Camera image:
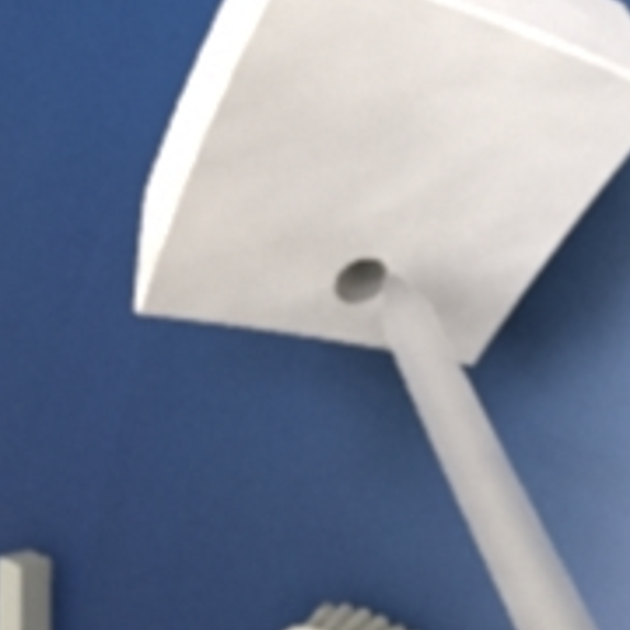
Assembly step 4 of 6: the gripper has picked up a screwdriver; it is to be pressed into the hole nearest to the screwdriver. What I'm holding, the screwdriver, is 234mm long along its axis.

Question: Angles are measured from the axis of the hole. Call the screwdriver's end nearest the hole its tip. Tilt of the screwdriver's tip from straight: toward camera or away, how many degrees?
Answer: Away, 10°

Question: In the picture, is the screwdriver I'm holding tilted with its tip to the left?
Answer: Yes

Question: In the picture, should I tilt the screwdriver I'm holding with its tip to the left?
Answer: No

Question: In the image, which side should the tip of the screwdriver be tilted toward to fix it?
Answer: Right

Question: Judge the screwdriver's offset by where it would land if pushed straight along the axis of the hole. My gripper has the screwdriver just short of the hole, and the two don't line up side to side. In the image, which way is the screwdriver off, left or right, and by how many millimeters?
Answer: Right, 3.4 mm
